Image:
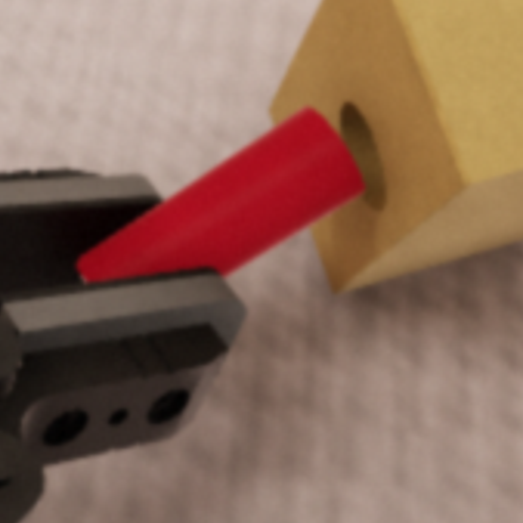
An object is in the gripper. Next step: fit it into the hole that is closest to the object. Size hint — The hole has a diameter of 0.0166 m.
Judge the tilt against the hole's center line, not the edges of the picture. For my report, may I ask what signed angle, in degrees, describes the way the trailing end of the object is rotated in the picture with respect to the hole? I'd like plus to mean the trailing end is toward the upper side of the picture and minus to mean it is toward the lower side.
-17°
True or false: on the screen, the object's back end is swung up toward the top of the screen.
False
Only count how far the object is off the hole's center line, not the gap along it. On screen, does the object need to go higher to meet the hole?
No
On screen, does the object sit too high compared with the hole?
Yes
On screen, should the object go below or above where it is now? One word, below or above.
below
